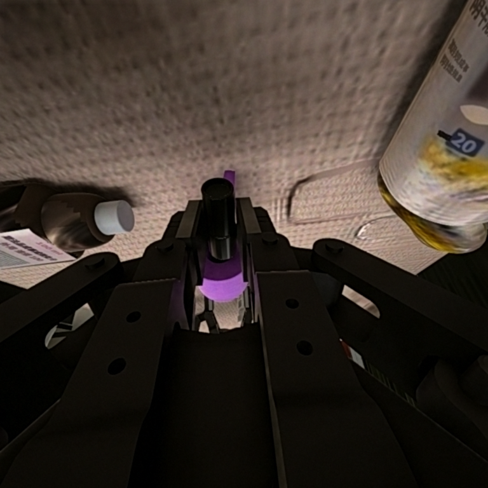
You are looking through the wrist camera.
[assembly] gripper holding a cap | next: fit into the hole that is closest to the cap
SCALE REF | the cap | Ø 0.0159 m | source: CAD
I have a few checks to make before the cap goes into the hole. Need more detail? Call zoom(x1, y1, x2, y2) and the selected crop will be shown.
zoom(150, 160, 280, 290)
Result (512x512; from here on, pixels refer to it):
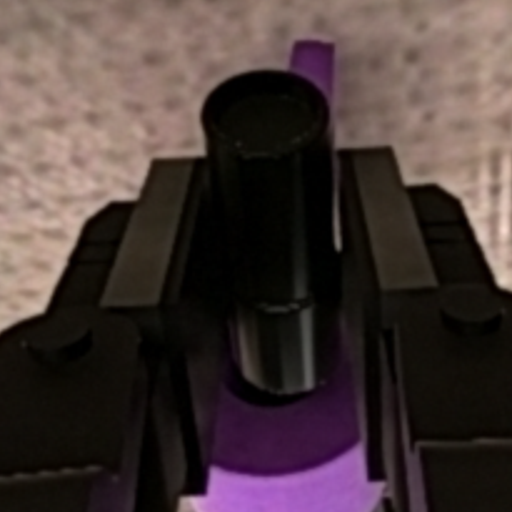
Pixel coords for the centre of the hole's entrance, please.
x=272, y=354
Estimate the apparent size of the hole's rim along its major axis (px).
115
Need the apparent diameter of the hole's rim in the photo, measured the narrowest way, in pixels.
101
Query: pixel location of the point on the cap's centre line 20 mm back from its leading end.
x=279, y=257
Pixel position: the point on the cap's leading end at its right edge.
x=343, y=340
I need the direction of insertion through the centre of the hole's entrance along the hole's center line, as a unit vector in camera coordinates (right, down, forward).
[-0.03, 0.49, 0.87]
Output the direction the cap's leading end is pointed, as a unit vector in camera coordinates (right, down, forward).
[-0.02, 0.58, 0.82]
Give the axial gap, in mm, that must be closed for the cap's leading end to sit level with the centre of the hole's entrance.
1.5 mm
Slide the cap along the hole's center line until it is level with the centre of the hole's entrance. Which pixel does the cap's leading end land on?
x=289, y=351
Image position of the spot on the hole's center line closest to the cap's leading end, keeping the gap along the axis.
x=271, y=350
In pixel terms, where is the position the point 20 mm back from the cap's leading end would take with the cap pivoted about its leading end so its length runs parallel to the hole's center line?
x=281, y=271
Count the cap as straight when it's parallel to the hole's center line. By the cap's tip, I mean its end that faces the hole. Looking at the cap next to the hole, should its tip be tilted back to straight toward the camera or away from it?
Its tip should be tilted back away from the camera.
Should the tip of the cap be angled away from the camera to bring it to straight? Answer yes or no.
yes
